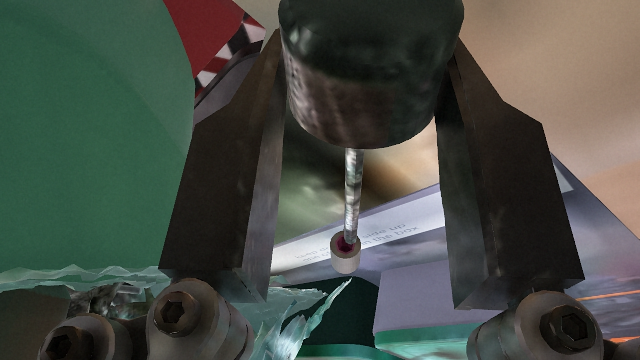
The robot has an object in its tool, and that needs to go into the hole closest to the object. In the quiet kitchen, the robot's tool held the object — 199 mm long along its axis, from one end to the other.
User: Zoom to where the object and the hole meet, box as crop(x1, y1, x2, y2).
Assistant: crop(290, 190, 390, 290)
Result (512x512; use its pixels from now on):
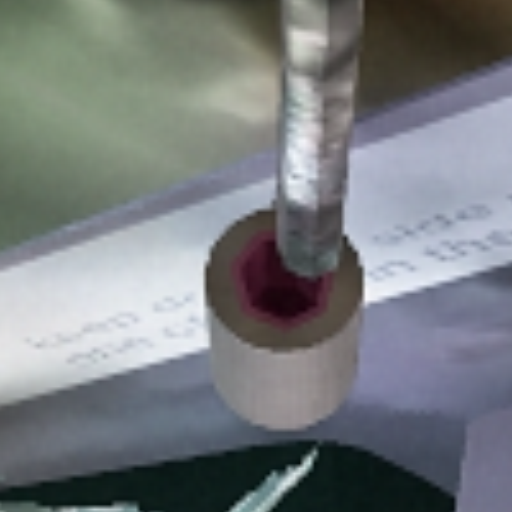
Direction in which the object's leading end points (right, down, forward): [0.04, 0.56, 0.83]
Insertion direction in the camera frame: [0.05, 0.55, 0.83]
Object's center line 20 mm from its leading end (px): [314, 151]
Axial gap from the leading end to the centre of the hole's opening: 11.0 mm
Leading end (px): [309, 249]
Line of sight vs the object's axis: 26°
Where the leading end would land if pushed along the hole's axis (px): [308, 295]
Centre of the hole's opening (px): [283, 277]
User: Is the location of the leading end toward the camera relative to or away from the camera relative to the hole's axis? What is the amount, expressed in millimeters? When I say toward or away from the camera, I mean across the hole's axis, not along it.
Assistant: 1.9 mm toward
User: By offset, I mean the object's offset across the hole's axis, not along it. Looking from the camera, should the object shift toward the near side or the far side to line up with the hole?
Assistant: Far side
